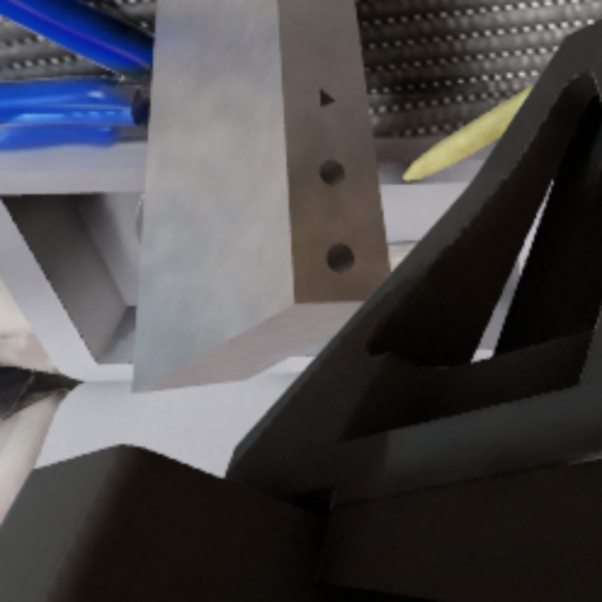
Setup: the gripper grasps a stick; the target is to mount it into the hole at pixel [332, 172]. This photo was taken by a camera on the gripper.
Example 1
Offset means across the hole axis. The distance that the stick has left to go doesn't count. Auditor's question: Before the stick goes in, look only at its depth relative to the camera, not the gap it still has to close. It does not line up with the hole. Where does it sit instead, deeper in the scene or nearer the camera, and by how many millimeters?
Nearer the camera, 2.8 mm

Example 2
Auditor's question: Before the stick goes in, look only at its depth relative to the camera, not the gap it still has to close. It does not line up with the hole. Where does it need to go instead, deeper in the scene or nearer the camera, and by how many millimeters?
Deeper in the scene, 2.8 mm

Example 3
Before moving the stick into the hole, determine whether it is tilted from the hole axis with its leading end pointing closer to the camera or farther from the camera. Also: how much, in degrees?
0°

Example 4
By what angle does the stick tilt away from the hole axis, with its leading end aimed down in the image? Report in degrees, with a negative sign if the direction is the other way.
1

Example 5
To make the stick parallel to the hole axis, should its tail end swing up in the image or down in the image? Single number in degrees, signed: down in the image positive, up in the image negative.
1

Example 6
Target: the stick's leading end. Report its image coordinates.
x=405, y=177

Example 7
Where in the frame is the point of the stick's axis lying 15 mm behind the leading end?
x=463, y=143

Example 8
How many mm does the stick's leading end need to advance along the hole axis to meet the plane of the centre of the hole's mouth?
17.7 mm

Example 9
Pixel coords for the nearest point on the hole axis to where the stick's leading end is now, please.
x=394, y=135

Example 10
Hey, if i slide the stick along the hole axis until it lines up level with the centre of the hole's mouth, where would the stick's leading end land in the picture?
x=342, y=214

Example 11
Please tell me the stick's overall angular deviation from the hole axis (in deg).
1
